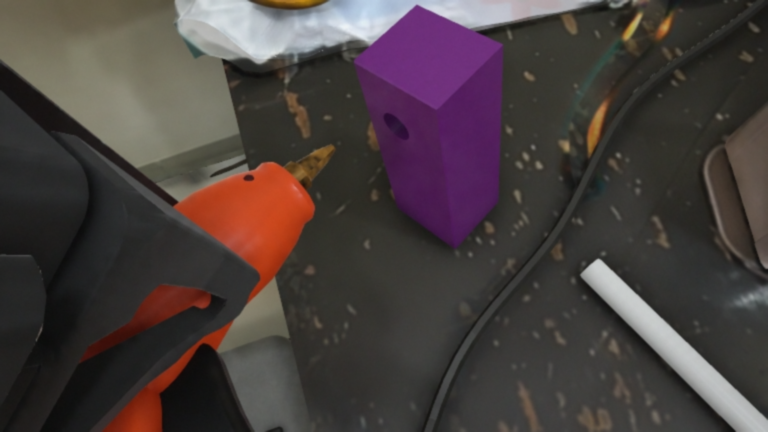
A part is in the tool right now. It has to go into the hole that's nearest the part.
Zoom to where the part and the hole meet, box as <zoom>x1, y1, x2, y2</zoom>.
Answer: <zoom>230, 10, 450, 230</zoom>
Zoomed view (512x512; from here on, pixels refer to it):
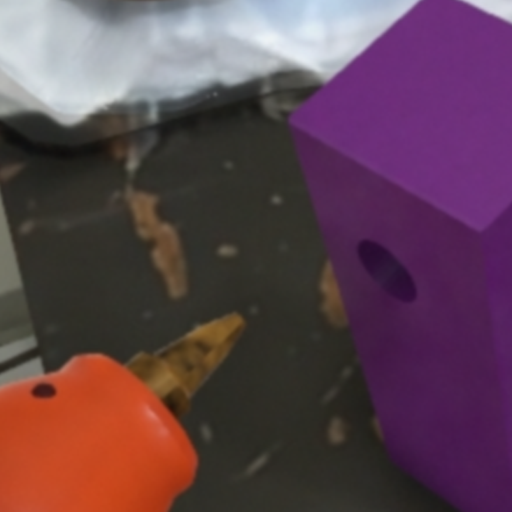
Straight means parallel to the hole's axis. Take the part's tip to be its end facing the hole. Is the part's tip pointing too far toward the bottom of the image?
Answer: Yes
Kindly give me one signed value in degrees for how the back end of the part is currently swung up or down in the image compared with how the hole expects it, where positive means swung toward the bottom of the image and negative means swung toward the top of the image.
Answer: -2.9°
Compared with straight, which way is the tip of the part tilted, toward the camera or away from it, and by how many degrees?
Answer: Away from the camera, 5.8°
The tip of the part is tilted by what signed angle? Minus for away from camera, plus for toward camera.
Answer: -5.8°
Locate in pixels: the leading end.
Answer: (239, 319)
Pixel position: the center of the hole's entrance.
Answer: (386, 271)
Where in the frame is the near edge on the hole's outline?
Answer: (399, 261)
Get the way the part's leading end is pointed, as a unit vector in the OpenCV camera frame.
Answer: [0.68, -0.64, 0.36]
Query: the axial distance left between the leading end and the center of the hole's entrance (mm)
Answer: 21 mm
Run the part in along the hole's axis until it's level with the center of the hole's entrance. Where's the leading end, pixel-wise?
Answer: (341, 224)
